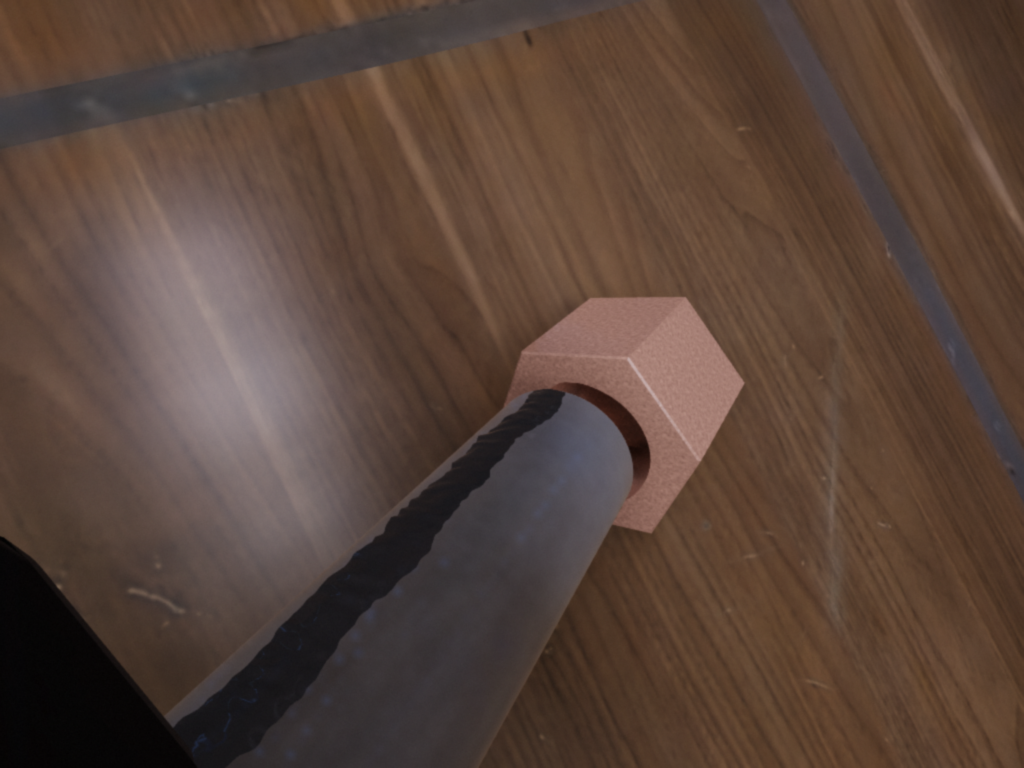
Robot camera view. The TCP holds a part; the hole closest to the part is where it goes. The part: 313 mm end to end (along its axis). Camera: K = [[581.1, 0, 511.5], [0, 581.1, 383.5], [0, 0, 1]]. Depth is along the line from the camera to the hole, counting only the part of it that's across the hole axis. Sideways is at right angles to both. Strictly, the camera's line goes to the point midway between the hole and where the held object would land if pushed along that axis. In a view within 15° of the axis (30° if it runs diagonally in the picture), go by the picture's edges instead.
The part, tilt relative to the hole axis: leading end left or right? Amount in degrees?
left, 2°

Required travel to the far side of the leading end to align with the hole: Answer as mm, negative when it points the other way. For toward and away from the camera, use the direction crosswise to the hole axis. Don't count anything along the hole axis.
15

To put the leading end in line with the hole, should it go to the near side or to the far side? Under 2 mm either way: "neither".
far side

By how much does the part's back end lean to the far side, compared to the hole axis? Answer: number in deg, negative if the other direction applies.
-6

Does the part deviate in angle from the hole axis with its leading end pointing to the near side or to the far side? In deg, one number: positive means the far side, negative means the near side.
6

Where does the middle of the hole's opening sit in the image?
(586, 444)

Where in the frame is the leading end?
(561, 457)

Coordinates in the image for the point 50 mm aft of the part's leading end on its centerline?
(477, 564)

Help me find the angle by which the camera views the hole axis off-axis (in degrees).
43°

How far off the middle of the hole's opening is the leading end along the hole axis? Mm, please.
28 mm

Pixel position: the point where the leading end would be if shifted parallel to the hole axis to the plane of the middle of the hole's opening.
(600, 413)

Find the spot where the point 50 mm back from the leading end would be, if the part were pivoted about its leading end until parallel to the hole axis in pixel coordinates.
(463, 569)
